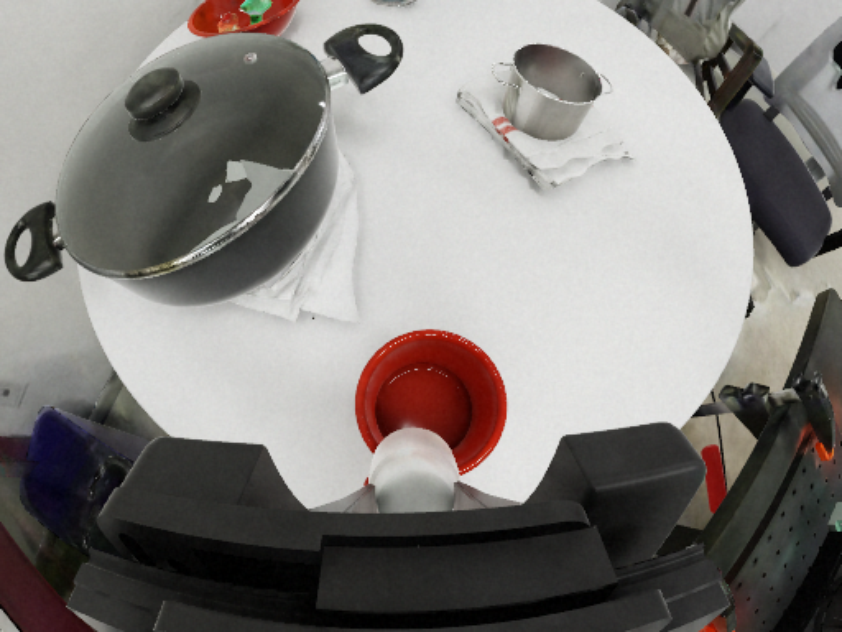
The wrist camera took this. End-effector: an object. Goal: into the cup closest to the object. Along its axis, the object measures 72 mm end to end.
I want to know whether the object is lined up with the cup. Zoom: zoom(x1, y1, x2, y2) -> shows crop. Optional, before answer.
zoom(160, 212, 580, 632)
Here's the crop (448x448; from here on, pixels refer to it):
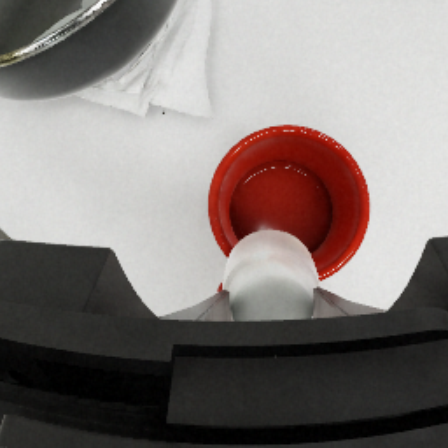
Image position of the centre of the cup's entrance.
(291, 204)
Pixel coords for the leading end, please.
(270, 271)
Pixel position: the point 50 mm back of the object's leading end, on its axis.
(272, 308)
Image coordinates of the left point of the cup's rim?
(215, 203)
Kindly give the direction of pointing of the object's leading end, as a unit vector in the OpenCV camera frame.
[-0.04, 0.08, 1.00]
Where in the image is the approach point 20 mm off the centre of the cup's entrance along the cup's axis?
(294, 202)
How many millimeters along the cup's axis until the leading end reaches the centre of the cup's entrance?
Hard to tell when looking along the axis: probably 1 to 25 mm. A side view would help.
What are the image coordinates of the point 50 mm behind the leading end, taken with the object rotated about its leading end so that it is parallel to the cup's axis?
(275, 283)
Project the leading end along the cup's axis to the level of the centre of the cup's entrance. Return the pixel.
(269, 269)
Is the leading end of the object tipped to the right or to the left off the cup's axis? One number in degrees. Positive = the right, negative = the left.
+1.3
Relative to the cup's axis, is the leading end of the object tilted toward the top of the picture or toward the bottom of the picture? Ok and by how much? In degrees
Up, 12.1°
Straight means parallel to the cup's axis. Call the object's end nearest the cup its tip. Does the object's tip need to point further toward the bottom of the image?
Yes
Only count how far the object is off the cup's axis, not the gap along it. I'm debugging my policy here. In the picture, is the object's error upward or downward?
Downward
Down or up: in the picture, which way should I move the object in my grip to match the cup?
up
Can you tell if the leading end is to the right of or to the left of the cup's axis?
Left
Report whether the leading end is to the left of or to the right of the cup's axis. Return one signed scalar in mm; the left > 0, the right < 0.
+12.2
